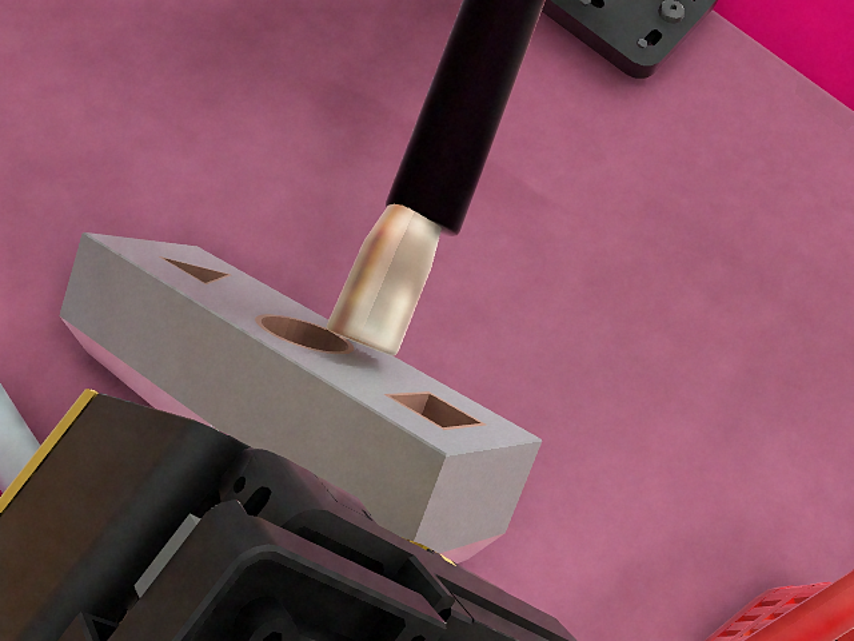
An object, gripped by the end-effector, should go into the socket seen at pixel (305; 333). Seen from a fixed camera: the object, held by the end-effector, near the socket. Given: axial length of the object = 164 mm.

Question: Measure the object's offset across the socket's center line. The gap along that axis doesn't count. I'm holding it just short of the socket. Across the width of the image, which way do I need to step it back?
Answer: To the left.

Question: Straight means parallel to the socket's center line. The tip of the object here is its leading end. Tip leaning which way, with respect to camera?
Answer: Toward the camera.

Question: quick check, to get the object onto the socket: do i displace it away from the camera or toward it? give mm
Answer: away from the camera, 10 mm

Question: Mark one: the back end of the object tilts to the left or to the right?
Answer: right
